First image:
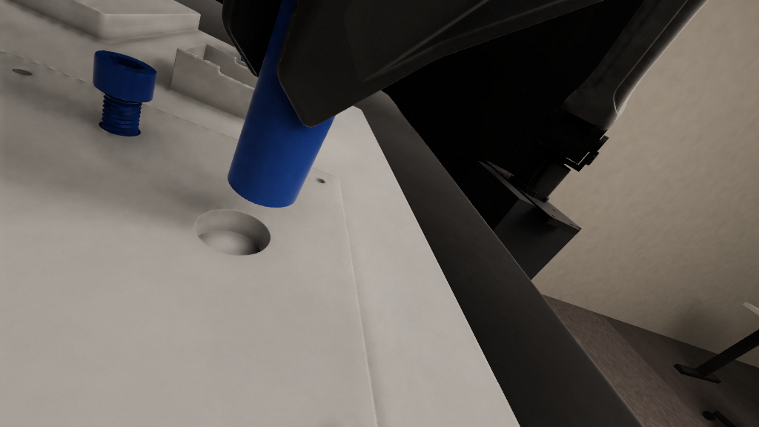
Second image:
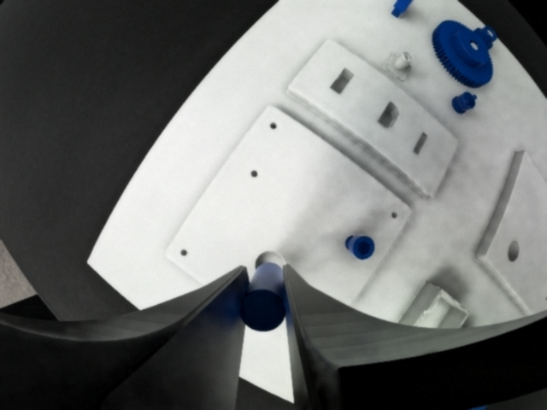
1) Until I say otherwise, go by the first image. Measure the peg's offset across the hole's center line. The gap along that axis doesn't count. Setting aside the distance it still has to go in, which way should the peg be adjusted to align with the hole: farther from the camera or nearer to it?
Nearer
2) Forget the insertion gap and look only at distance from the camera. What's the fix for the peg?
Move it toward the camera.
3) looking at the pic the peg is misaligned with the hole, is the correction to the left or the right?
to the left
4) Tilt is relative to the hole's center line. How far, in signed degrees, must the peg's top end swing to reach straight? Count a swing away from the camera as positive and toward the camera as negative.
+3.4°
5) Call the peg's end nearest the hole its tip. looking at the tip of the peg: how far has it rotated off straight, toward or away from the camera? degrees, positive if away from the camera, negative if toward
+3.4°
